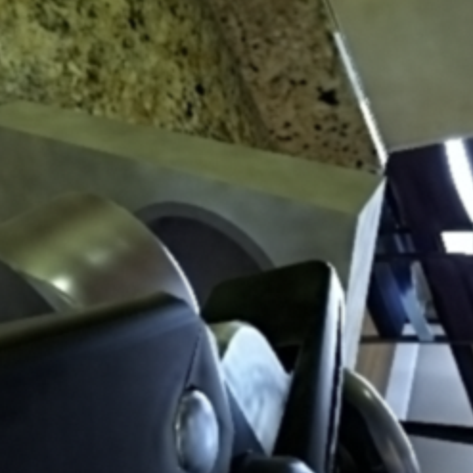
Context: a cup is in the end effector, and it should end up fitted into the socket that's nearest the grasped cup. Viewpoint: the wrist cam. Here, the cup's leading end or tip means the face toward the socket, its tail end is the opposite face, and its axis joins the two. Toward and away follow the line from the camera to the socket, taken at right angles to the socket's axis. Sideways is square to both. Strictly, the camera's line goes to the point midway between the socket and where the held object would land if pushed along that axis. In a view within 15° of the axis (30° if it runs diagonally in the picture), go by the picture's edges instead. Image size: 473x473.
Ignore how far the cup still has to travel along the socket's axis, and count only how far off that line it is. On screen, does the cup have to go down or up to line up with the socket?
Down

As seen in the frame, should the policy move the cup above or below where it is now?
Below

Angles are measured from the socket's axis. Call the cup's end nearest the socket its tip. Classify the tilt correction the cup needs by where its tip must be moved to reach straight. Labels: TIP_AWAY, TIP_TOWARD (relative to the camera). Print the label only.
TIP_AWAY

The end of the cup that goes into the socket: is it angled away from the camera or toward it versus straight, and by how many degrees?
Toward the camera, 10°
